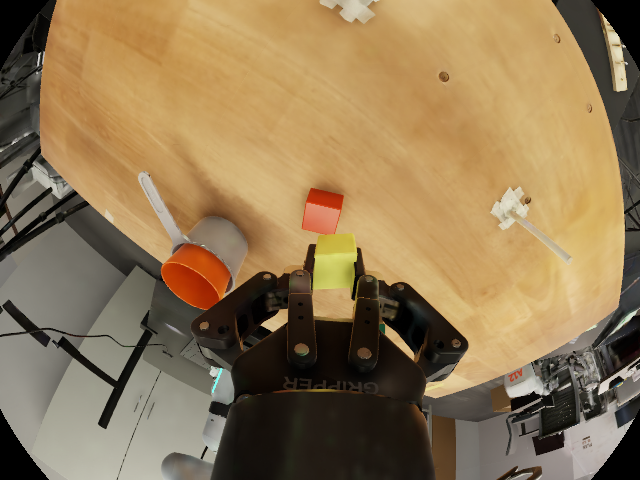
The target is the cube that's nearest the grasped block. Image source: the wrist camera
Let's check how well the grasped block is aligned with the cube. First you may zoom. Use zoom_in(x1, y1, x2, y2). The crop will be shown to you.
zoom_in(270, 170, 400, 300)
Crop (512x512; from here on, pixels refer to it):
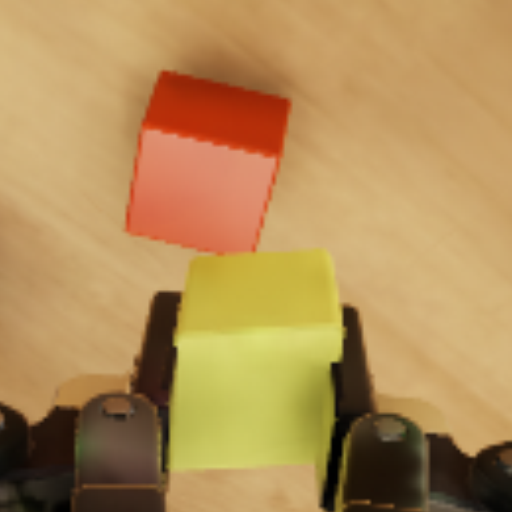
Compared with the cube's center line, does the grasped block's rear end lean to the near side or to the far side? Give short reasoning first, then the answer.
Leading end at [252, 314]
30 mm back along its center line: [250, 389]
If it were straight, that would be at [232, 423]
The difference has a component of 31.6 px to the near side
At about 3.83 px/mm, that's 31.6 / 3.83 = 8.3 mm
Its rear end leans asin(8.3 / 30) = 16° that way, so its leading end points to the far side
Answer: Near side
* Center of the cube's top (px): [198, 197]
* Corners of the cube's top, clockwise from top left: [139, 123], [282, 156], [253, 265], [122, 234]
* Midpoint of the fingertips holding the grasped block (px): [251, 342]
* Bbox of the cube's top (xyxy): [122, 123, 282, 265]
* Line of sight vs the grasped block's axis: 26°
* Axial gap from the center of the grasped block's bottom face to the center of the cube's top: 37.9 mm
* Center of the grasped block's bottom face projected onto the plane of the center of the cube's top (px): [271, 208]
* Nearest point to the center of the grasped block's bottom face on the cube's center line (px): [169, 301]
